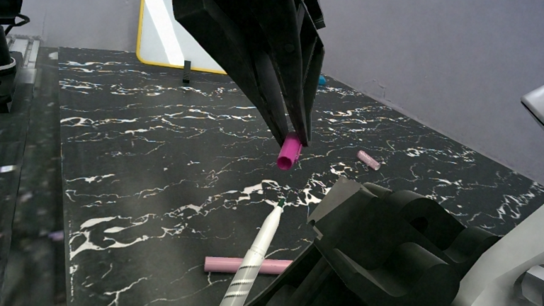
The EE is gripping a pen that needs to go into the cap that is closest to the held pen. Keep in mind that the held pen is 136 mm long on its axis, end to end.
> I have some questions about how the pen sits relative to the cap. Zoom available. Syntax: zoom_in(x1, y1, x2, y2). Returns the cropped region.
zoom_in(220, 120, 350, 250)
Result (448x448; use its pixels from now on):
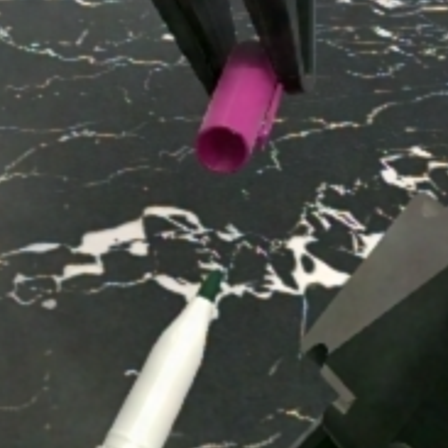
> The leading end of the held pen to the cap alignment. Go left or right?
left
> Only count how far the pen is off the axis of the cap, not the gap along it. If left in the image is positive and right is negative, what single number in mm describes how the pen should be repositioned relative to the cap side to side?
+6.6 mm
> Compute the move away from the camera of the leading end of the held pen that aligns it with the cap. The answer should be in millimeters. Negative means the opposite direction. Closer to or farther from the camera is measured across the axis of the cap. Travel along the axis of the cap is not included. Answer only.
-8.1
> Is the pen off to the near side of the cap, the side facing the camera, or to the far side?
far
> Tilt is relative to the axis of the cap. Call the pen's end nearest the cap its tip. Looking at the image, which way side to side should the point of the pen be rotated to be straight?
Left
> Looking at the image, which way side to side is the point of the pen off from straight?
Right
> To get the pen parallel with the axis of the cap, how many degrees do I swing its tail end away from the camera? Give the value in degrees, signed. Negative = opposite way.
-28
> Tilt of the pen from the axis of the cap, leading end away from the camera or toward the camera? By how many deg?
toward, 28°
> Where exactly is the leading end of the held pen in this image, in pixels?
(219, 269)
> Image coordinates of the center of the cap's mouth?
(221, 150)
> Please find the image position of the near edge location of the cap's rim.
(228, 130)
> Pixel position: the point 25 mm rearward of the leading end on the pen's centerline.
(156, 398)
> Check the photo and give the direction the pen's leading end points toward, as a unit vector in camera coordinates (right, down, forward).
[0.43, -0.75, 0.50]
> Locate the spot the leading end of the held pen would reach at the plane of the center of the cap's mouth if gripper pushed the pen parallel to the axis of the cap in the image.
(242, 194)
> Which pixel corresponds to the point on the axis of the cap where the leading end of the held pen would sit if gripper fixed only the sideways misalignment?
(195, 220)
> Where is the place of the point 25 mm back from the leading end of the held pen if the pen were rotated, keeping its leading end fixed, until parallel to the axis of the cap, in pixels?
(188, 366)
